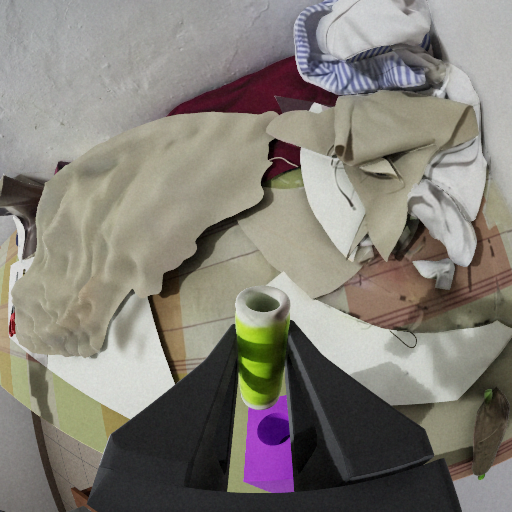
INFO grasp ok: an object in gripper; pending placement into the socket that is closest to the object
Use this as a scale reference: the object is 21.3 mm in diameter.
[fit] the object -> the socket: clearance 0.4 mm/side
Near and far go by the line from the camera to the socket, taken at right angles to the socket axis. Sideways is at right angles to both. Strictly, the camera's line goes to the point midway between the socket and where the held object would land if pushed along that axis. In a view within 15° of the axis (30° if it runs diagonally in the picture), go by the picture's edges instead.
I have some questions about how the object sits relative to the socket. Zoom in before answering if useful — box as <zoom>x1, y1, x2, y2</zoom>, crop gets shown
<zoom>110, 260, 320, 470</zoom>
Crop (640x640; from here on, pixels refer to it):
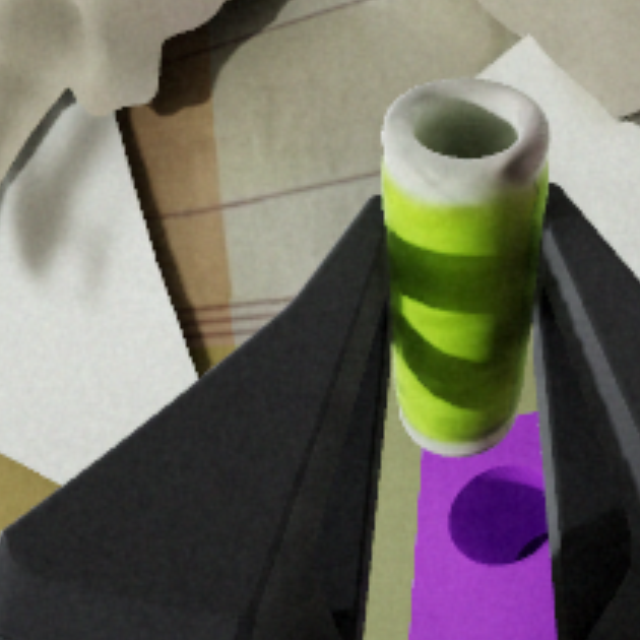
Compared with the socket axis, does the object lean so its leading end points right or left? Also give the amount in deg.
left, 19°
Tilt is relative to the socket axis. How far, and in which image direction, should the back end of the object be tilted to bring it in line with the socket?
19° to the left
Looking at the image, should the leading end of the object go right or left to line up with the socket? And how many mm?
left, 6.3 mm
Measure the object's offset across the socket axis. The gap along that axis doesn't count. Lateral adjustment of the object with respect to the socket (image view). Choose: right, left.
Left
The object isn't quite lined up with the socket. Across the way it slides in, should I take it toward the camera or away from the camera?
toward
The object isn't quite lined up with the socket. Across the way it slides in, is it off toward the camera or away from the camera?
away
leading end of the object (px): (458, 411)
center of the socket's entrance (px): (502, 514)
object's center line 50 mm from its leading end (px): (464, 211)
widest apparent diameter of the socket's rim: 115 px
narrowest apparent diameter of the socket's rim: 96 px
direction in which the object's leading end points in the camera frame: [-0.01, 0.89, 0.45]
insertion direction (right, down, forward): [0.38, 0.82, 0.42]
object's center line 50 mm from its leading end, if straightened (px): (323, 231)
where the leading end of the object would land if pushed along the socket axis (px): (503, 467)
